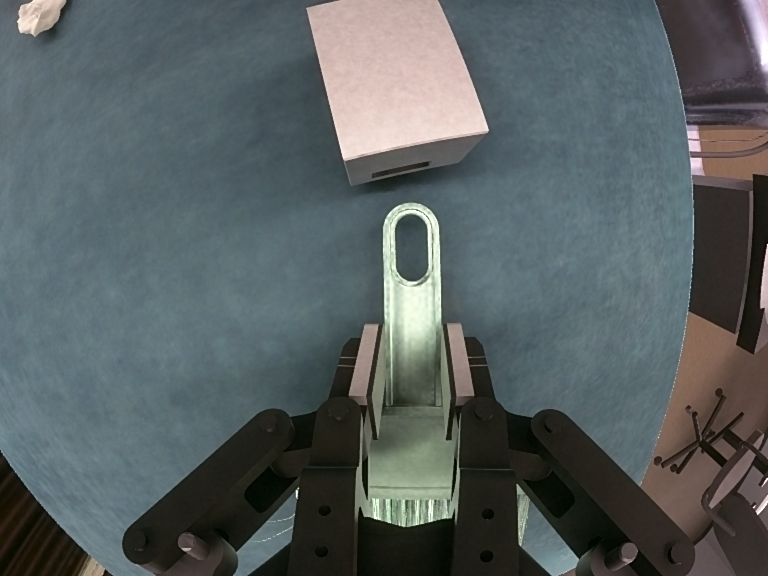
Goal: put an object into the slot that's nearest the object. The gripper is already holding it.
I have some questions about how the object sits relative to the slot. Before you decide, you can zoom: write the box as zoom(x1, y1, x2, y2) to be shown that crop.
zoom(250, 140, 540, 430)
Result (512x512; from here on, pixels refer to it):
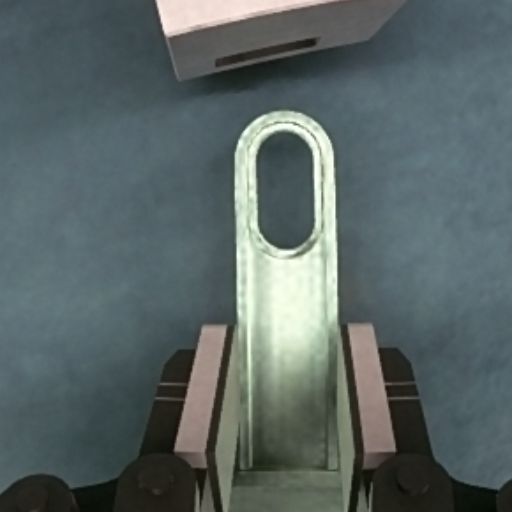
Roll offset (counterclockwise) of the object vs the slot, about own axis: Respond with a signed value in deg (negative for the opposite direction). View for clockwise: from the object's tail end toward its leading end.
8
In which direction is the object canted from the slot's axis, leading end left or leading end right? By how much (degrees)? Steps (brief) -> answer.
Leading end at (282, 112)
50 mm back along its center line: (287, 346)
If it were straight, that would be at (337, 340)
The difference has a component of 50.0 px left
At about 4.62 px/mm, that's 50.0 / 4.62 = 10.8 mm
Its tail end leans asin(10.8 / 50) = 12° that way, so its leading end points right
Final answer: Right, 12 degrees
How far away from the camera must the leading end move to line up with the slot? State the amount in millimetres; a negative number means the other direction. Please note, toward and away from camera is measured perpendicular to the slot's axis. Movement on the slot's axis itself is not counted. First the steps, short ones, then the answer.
Leading end at (282, 112), slot at (267, 51)
Gap along the axis ≈ 12.6 mm
Pushed straight in, it lands at (268, 55)
Its miss has a component of 3.7 px farther from the camera
Scale that way ≈ 1.05 px/mm
Offset = 3.7 / 1.05 = 3.5 mm
Final answer: -3.5
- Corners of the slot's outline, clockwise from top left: (214, 59), (322, 35), (315, 46), (214, 68)
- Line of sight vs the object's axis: 83 degrees
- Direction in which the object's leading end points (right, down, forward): [-0.03, -0.99, -0.12]
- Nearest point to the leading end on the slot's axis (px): (282, 109)
